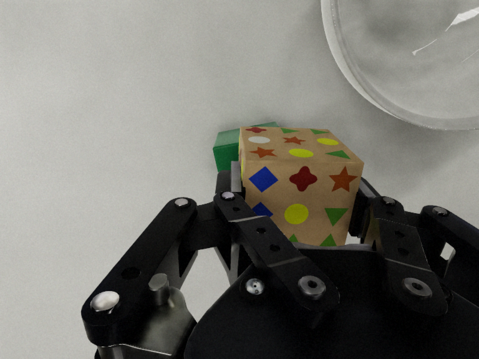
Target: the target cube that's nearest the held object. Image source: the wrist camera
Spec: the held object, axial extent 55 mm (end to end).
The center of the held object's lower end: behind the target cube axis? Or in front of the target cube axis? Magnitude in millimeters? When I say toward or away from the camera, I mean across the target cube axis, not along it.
in front, 4.6 mm
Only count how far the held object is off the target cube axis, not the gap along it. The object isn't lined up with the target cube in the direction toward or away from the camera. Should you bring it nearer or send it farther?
Farther
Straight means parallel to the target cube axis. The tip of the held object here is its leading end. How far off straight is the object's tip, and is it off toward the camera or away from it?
5°, toward the camera
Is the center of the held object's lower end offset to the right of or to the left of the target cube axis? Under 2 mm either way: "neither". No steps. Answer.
right
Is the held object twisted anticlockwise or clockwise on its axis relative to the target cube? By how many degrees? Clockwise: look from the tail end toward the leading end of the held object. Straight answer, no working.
clockwise, 13°
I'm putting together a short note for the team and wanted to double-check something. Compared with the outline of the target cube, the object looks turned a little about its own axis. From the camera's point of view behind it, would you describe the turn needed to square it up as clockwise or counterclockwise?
Counterclockwise
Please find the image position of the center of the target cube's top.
[254, 175]
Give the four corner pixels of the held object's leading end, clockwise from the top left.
[240, 125], [328, 128], [314, 203], [236, 201]
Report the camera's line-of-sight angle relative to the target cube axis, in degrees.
20°
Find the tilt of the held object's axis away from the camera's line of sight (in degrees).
25°
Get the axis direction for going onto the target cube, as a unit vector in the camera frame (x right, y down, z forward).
[0.00, -0.36, 0.93]
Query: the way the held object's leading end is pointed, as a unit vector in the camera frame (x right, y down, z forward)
[-0.02, -0.44, 0.90]
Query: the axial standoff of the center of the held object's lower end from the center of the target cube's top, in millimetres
9.9 mm
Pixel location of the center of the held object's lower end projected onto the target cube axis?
[255, 180]
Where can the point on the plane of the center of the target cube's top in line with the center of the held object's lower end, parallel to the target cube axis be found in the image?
[278, 162]
